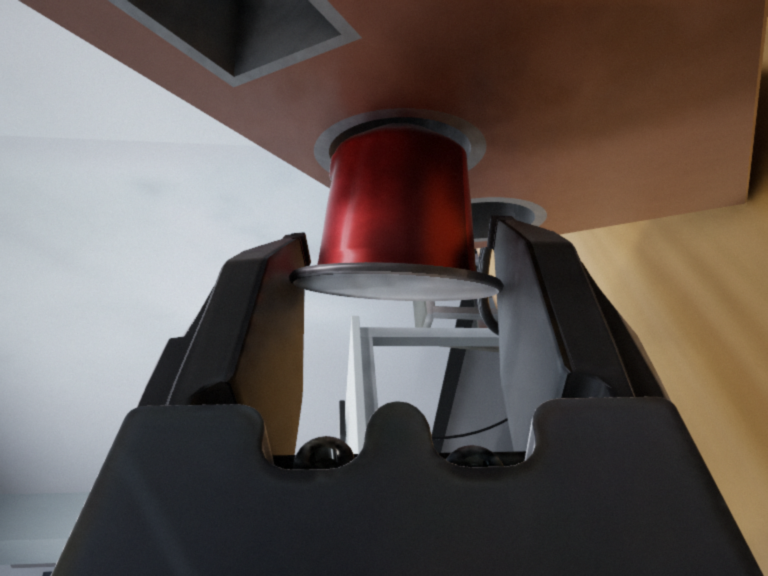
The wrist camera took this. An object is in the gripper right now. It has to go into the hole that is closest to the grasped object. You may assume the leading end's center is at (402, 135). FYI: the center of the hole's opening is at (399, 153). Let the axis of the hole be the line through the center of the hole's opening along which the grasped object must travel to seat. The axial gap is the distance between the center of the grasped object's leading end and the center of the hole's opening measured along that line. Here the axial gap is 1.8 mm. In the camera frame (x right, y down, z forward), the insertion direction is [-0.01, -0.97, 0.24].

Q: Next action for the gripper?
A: Swing the object's tail end 4° right and 6° toward the camera, pivoting on its leading end. Shift the object 11 mm away from the camera. Then guide it straight in.
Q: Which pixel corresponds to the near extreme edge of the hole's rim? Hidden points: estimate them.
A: (398, 117)
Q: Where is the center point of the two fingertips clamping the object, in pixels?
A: (398, 239)
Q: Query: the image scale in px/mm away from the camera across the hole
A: 2.3
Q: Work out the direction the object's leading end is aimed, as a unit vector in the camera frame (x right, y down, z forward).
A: [0.05, -0.99, 0.13]
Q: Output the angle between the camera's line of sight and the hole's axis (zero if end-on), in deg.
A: 64°
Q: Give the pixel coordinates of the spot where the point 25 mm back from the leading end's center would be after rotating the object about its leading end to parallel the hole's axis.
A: (405, 268)
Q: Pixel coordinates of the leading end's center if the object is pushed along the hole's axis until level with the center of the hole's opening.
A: (402, 126)
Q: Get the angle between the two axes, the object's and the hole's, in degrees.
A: 7°
